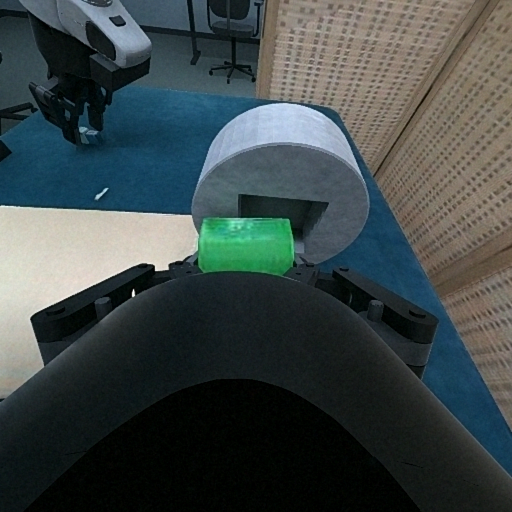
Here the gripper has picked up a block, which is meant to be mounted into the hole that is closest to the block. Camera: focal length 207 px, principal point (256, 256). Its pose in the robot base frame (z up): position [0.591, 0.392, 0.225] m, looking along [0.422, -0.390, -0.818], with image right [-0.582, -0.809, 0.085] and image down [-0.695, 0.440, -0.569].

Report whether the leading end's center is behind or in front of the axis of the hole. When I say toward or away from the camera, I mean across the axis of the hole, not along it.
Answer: behind
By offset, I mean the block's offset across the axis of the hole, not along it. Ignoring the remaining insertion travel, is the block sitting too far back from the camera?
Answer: Yes.
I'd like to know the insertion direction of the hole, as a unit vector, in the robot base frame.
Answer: [0.78, -0.62, 0.00]
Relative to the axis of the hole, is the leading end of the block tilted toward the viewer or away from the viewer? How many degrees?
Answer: 9° away
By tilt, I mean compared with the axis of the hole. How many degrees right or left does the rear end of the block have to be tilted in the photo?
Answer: 4° left.
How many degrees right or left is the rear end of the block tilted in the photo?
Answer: 4° right.
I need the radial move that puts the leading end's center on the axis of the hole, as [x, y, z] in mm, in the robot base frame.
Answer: [-14.2, -18.0, 15.6]
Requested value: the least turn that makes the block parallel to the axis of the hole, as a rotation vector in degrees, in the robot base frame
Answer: [-6, -7, -3]
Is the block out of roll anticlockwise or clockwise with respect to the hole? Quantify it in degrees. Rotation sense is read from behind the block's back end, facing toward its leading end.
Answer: 3° anticlockwise
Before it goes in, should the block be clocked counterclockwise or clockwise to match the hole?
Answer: clockwise
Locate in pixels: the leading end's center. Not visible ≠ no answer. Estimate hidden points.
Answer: (246, 247)
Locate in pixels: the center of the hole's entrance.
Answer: (276, 228)
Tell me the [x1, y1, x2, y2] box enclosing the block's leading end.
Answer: [203, 217, 289, 271]
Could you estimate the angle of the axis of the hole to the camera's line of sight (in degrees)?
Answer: 47
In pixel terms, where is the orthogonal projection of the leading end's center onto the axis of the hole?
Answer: (277, 238)
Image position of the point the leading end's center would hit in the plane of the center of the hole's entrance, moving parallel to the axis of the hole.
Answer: (247, 238)
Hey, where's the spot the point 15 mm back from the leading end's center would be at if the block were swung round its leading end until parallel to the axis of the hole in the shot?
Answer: (245, 262)
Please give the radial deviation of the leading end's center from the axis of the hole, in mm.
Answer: 27.7
